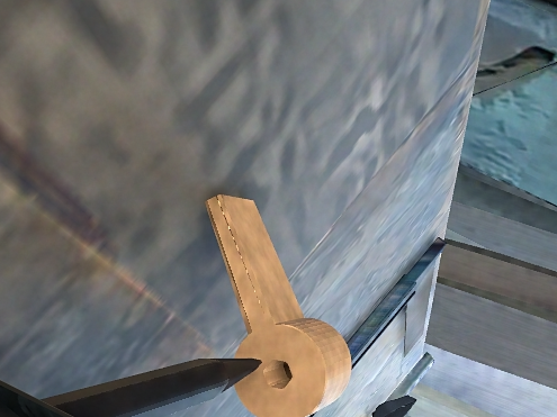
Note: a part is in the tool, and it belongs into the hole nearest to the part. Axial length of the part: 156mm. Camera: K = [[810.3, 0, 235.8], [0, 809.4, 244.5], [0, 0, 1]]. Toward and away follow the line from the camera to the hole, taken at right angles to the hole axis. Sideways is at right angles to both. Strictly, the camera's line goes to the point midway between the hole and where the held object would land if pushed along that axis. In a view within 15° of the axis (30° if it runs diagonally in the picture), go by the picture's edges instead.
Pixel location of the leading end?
(259, 362)
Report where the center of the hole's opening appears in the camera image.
(277, 374)
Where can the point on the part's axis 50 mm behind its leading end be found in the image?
(113, 407)
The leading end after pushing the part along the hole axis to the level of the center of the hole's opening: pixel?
(264, 360)
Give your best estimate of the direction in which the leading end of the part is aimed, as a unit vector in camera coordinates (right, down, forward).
[0.45, 0.00, 0.90]
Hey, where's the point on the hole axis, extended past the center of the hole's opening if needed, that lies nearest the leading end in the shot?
(273, 375)
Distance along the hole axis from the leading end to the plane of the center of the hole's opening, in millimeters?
2 mm
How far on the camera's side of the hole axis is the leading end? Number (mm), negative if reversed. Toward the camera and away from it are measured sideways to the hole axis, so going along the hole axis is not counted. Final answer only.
-2
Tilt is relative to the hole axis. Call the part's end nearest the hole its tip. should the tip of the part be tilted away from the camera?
yes
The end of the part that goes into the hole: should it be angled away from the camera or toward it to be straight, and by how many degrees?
Away from the camera, 4°
